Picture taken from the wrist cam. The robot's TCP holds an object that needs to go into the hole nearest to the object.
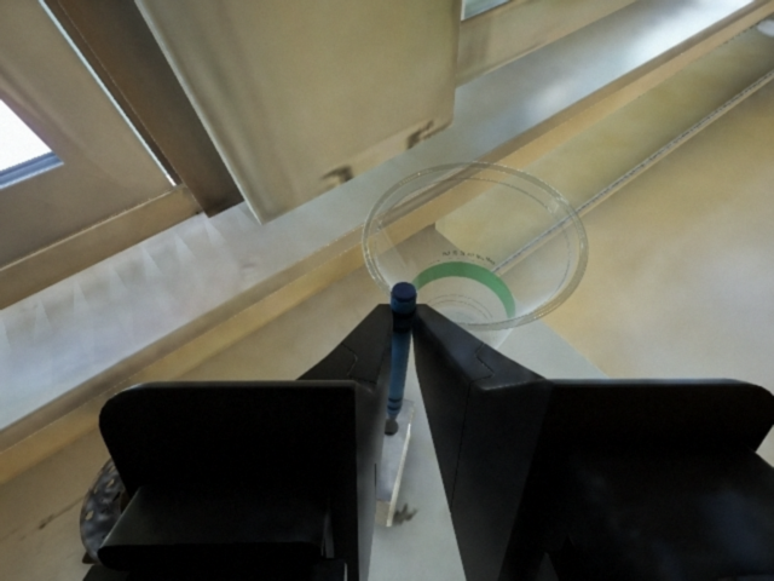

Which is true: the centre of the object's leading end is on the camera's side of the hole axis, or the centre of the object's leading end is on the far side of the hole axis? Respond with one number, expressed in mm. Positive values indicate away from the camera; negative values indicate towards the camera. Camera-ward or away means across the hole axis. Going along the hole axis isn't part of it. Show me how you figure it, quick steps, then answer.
Leading end at [392, 418], hole at [389, 426]
Gap along the axis ≈ 7.2 mm
Pushed straight in, it lands at [391, 425]
Its miss has a component of 1.4 px away from the camera
Scale that way ≈ 1.94 px/mm
Offset = 1.4 / 1.94 = 0.7 mm
Answer: 0.7

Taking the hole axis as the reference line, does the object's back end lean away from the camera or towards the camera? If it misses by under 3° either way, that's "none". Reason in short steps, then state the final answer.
Leading end at [392, 418]
50 mm back along its center line: [398, 357]
If it were straight, that would be at [401, 349]
The difference has a component of 8.2 px towards the camera
At about 2.08 px/mm, that's 8.2 / 2.08 = 3.9 mm
Its back end leans asin(3.9 / 50) = 4° that way, so its leading end points away from the camera
Answer: Towards

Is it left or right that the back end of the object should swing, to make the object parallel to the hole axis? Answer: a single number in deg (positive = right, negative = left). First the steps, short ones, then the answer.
Leading end at [392, 418]
50 mm back along its center line: [398, 357]
If it were straight, that would be at [401, 349]
The difference has a component of 2.2 px left
At about 2.66 px/mm, that's 2.2 / 2.66 = 0.8 mm
Its back end leans asin(0.8 / 50) = 1° that way, so its leading end points right
Answer: 1

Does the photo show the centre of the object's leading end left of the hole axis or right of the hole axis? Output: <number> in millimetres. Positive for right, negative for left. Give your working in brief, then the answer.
Leading end at [392, 418], hole at [389, 426]
Gap along the axis ≈ 7.2 mm
Pushed straight in, it lands at [391, 425]
Its miss has a component of 1.5 px right
Scale that way ≈ 2.06 px/mm
Offset = 1.5 / 2.06 = 0.7 mm
Answer: 0.7

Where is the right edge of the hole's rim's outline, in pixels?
[398, 428]

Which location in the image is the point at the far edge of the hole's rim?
[390, 418]

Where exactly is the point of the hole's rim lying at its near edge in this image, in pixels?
[388, 435]

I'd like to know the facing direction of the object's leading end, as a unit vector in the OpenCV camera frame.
[-0.03, 0.71, 0.70]
